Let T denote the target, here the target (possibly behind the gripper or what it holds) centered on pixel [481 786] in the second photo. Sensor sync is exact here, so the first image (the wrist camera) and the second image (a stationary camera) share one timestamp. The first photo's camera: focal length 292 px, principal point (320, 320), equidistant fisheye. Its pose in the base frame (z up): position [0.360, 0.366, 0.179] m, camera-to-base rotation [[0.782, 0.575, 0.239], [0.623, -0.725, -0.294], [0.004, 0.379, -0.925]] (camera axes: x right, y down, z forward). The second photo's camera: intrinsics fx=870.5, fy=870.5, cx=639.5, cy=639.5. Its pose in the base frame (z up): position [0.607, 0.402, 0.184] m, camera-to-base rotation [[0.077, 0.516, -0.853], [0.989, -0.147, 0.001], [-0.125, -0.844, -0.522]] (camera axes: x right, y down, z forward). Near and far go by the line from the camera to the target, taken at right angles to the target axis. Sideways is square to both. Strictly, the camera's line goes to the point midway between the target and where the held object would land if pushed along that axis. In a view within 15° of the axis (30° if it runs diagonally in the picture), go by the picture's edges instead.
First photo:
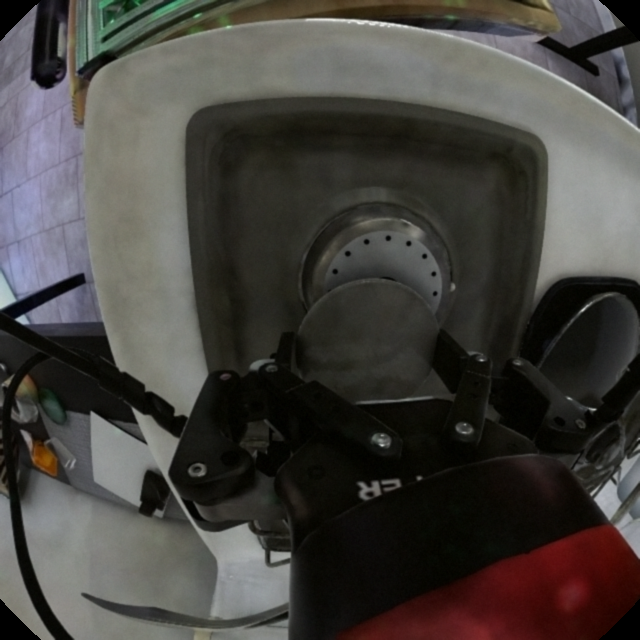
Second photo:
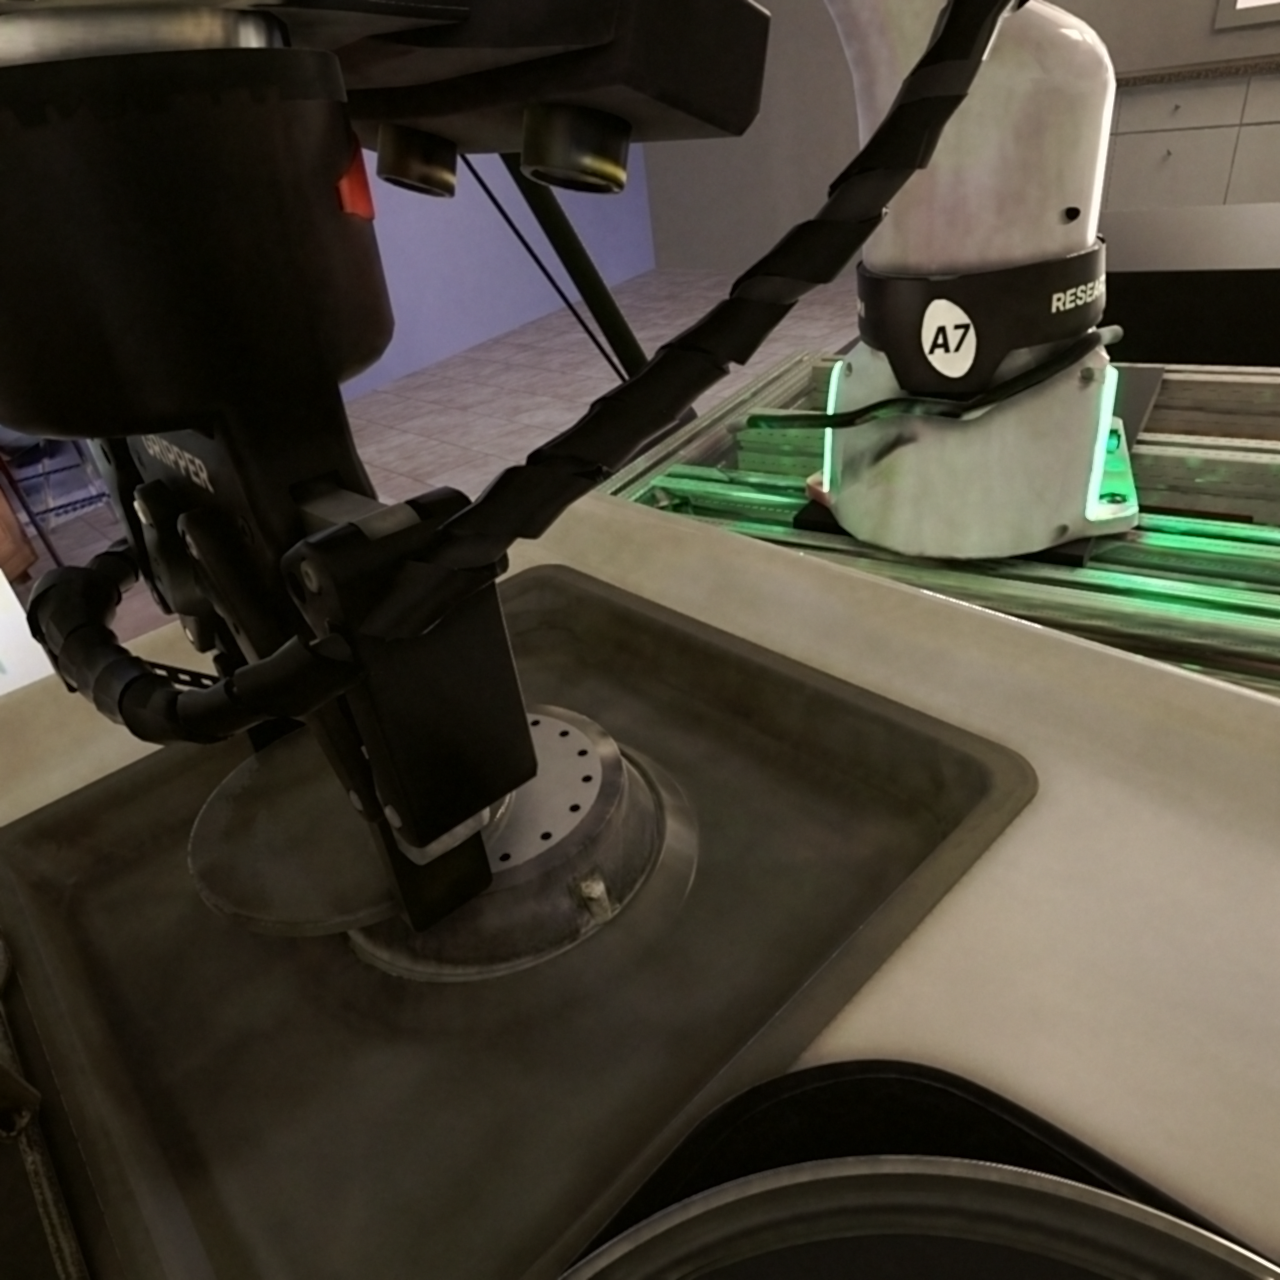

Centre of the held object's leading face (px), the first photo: (369, 350)
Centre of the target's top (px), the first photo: (385, 292)
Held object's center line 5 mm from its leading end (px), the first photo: (371, 354)
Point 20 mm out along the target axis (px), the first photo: (393, 304)
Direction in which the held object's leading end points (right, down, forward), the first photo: [-0.04, -0.36, 0.93]
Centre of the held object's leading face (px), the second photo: (360, 809)
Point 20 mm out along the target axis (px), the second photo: (465, 730)
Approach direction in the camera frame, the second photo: [0.13, 0.84, 0.52]
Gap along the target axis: 9 mm
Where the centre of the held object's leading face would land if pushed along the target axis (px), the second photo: (369, 834)
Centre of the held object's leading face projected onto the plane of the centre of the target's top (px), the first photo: (367, 343)
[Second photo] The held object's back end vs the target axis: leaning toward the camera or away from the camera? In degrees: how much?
1° toward
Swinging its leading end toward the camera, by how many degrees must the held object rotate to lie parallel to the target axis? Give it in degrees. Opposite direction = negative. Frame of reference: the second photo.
1
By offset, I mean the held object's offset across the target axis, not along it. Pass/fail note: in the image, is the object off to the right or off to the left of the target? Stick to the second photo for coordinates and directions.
Off to the left
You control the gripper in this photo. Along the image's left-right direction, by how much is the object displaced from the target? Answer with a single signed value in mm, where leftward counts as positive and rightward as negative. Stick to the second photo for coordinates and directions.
+32 mm
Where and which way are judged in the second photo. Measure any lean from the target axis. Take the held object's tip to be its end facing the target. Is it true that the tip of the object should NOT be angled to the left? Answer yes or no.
yes
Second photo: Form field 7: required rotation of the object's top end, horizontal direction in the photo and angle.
Left, 2°
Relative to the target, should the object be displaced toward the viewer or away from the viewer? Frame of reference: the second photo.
Away from the viewer
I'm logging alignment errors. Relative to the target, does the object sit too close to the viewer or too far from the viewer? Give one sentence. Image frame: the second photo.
It sits too close to the viewer.
